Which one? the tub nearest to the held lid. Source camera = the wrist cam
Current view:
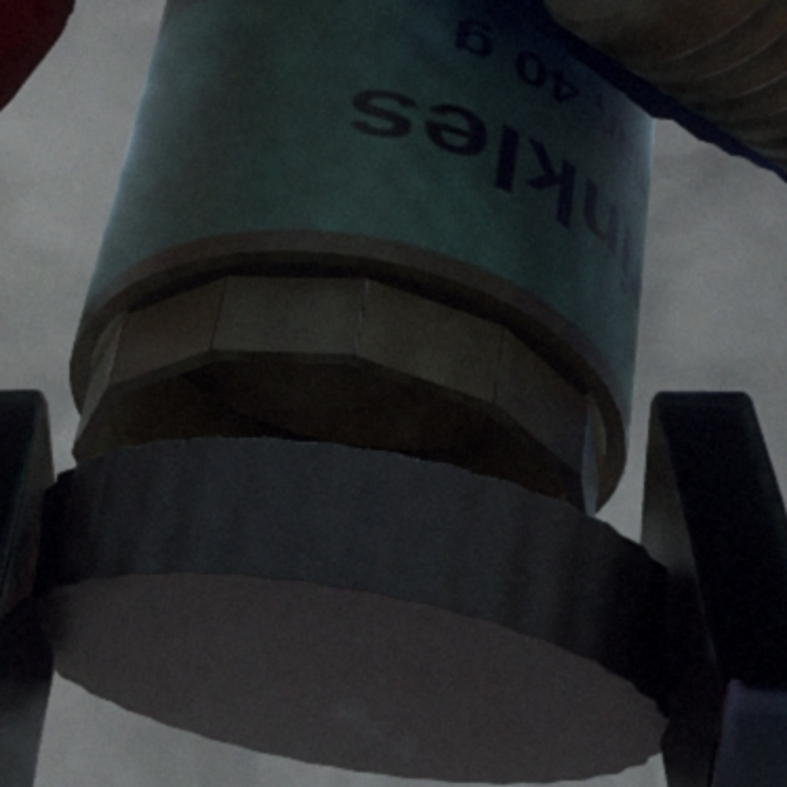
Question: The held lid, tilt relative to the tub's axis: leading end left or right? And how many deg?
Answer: left, 1°
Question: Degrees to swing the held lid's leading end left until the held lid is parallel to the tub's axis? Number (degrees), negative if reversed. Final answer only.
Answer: -1
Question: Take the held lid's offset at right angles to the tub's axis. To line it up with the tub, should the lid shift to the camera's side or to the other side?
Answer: the other side
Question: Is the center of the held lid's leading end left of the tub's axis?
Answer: no
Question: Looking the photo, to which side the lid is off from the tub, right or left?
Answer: Right
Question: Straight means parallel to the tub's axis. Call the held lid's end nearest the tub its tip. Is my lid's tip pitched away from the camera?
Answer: No.
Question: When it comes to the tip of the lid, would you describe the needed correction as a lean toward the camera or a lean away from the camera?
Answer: Away
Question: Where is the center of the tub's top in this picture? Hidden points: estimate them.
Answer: (327, 502)
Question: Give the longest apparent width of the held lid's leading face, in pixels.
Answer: 649 px
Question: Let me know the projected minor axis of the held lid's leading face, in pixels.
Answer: 209 px
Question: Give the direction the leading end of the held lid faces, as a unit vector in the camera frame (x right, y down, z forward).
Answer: [0.20, -0.88, 0.44]
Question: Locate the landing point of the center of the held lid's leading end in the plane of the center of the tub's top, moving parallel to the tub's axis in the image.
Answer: (370, 464)
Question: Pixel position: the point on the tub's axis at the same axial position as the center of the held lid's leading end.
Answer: (310, 601)
